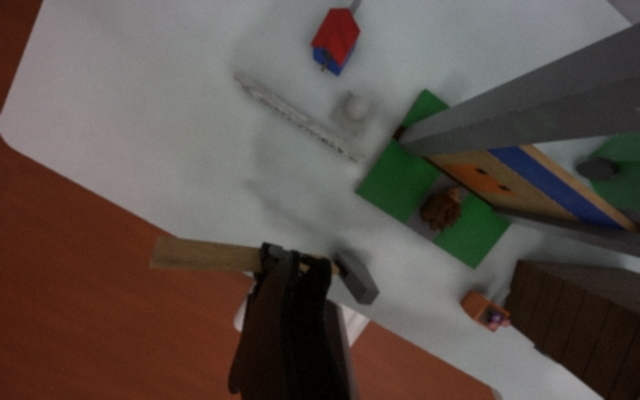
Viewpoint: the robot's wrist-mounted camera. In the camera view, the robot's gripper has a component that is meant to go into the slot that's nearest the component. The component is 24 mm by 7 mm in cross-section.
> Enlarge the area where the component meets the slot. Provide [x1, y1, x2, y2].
[290, 230, 390, 330]
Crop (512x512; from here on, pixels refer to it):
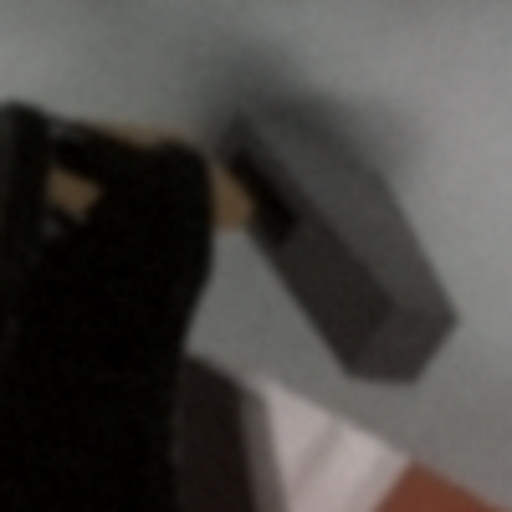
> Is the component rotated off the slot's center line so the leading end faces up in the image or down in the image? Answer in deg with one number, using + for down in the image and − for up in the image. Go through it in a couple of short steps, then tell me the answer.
Leading end at (214, 180)
10 mm back along its center line: (180, 177)
If it were straight, that would be at (180, 171)
The difference has a component of 6.1 px down in the image
At about 5.13 px/mm, that's 6.1 / 5.13 = 1.2 mm
Its back end leans asin(1.2 / 10) = 7° that way, so its leading end points up in the image
Final answer: -7
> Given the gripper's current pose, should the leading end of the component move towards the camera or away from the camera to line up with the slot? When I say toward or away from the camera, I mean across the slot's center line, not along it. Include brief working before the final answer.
Leading end at (214, 180), slot at (258, 195)
Gap along the axis ≈ 21.8 mm
Pushed straight in, it lands at (283, 198)
Its miss has a component of 24.7 px towards the camera
Scale that way ≈ 3.31 px/mm
Offset = 24.7 / 3.31 = 7.5 mm
Final answer: Away
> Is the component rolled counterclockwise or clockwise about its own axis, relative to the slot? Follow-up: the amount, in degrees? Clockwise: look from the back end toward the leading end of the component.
Counterclockwise, 1°
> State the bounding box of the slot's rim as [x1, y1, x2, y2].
[221, 143, 300, 251]
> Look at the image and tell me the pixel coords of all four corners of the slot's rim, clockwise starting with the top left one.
(241, 143), (300, 219), (278, 251), (221, 173)
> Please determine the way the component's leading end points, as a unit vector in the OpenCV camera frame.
[0.75, 0.27, 0.60]
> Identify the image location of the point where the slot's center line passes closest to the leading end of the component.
(190, 177)
